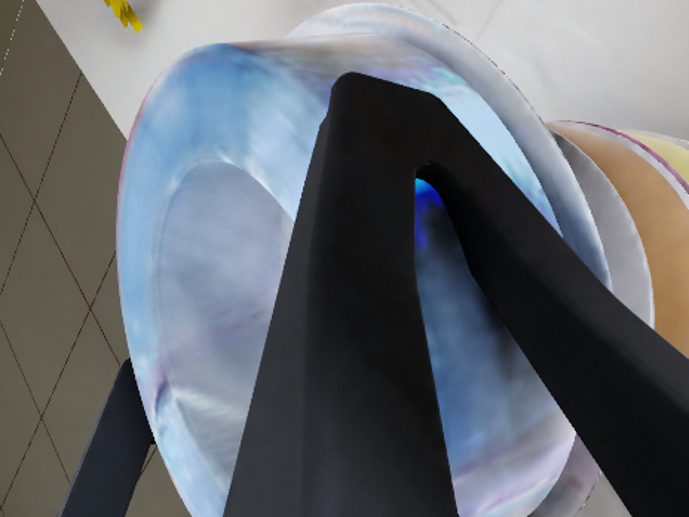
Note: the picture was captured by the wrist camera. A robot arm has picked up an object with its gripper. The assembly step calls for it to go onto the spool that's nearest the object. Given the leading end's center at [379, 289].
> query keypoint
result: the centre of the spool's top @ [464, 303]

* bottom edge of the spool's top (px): [488, 499]
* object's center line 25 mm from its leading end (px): [253, 326]
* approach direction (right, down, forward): [0.73, -0.02, 0.68]
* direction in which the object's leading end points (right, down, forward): [0.78, -0.17, 0.60]
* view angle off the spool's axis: 37°
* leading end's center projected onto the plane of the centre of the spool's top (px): [461, 281]
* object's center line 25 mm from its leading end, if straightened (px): [260, 300]
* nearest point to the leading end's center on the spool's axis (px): [382, 313]
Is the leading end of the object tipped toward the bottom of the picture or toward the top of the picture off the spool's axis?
up
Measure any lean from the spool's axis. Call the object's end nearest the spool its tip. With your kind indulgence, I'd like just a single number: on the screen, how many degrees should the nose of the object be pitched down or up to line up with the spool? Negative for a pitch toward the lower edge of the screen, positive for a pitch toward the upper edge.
-8°
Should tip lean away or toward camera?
away
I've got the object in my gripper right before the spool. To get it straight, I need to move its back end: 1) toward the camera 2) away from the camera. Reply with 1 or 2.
1
